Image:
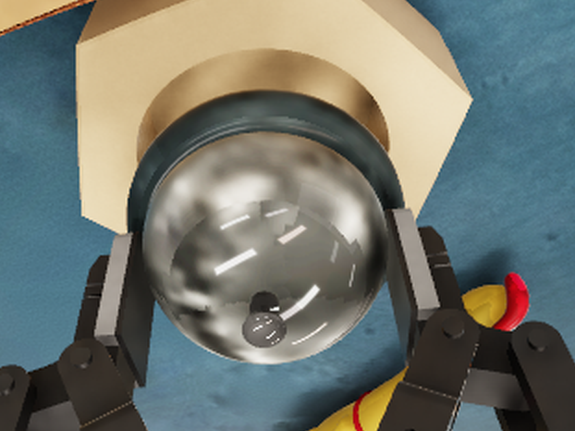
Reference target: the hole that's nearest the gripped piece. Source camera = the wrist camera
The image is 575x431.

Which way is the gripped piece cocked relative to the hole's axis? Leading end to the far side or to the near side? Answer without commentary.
far side
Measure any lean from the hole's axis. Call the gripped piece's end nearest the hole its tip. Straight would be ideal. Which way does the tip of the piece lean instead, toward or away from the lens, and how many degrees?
Away from the lens, 19°
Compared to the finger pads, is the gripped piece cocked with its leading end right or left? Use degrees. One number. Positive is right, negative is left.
0
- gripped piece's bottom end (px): [265, 224]
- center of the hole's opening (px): [263, 159]
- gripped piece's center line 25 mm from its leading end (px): [265, 268]
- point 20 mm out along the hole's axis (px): [264, 202]
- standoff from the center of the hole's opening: 2.9 cm
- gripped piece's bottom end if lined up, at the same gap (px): [265, 224]
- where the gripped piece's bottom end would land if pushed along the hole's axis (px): [263, 159]
